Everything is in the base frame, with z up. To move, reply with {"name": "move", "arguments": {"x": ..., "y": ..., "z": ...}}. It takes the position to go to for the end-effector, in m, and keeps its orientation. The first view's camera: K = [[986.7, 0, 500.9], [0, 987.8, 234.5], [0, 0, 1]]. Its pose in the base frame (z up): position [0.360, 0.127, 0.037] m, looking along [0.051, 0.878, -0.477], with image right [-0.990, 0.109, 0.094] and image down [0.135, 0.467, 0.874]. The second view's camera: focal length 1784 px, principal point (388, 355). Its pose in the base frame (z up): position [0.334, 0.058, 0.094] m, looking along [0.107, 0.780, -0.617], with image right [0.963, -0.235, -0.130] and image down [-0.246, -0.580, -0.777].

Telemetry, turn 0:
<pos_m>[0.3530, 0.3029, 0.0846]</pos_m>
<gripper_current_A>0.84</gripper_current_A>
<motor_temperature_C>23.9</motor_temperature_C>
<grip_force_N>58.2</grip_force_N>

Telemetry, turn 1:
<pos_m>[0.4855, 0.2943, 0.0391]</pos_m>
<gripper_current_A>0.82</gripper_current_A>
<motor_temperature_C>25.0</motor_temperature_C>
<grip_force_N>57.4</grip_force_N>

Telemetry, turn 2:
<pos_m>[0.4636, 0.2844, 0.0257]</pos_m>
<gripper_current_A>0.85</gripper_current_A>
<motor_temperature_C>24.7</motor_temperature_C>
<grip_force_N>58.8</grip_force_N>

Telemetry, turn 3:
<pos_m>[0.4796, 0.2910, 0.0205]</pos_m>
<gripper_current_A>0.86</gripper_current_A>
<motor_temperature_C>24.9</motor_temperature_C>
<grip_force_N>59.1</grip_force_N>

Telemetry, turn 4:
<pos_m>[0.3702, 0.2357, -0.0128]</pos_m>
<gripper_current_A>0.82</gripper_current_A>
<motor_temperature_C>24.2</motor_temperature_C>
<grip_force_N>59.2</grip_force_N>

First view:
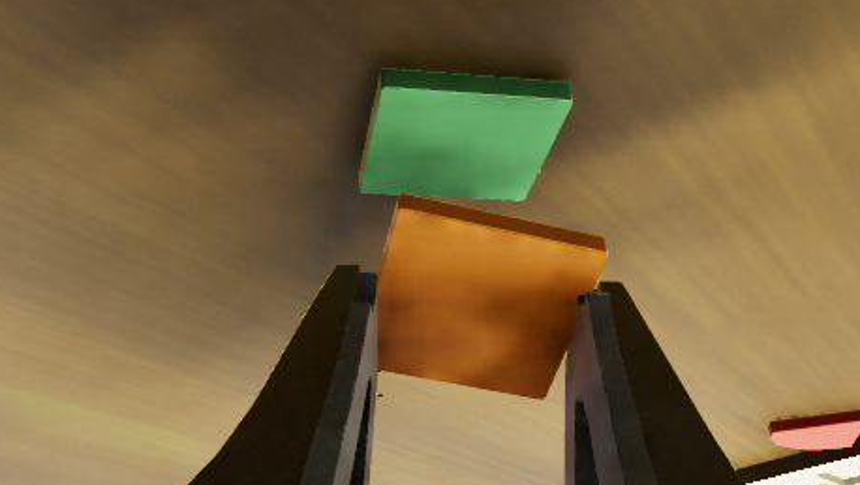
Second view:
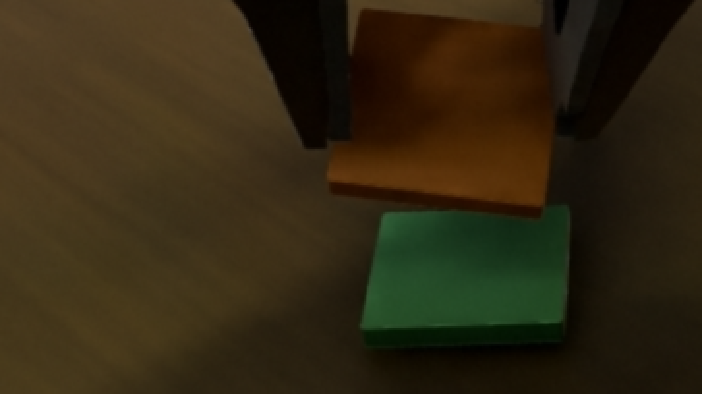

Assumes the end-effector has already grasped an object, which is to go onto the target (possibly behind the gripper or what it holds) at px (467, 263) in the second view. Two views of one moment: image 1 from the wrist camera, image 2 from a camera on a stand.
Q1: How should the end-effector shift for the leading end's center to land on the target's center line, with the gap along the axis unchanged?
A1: {"name": "move", "arguments": {"x": 0.3709, "y": 0.2387, "z": -0.0128}}

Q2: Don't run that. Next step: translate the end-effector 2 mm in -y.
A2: {"name": "move", "arguments": {"x": 0.3702, "y": 0.2337, "z": -0.0128}}
